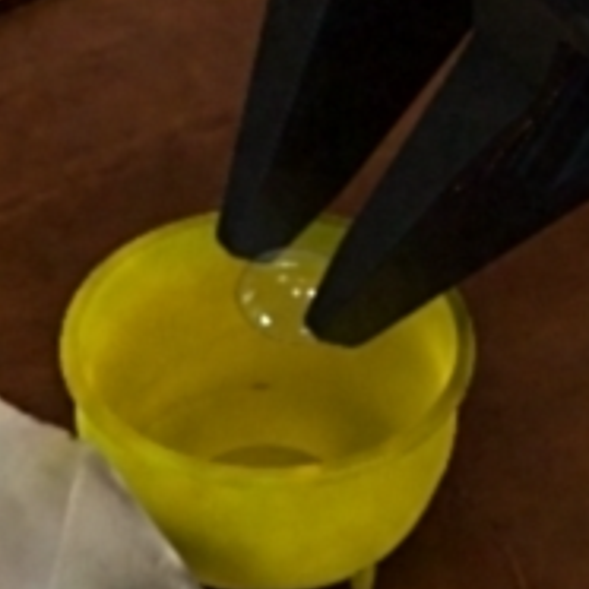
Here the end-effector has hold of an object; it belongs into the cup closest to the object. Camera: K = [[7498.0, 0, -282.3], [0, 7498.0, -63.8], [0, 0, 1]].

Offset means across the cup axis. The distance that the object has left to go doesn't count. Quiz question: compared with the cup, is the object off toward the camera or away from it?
Away from it
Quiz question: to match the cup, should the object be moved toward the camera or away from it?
Toward it
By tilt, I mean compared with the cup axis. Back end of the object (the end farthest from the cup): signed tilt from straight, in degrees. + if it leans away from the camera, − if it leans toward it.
7°
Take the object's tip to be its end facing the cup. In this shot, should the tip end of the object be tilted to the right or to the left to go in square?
It should be tilted to the right.
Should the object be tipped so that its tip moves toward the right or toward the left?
Its tip should move toward the right.
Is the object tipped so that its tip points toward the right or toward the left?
Its tip points toward the left.
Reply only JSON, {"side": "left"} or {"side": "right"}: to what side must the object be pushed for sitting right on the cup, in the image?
{"side": "left"}
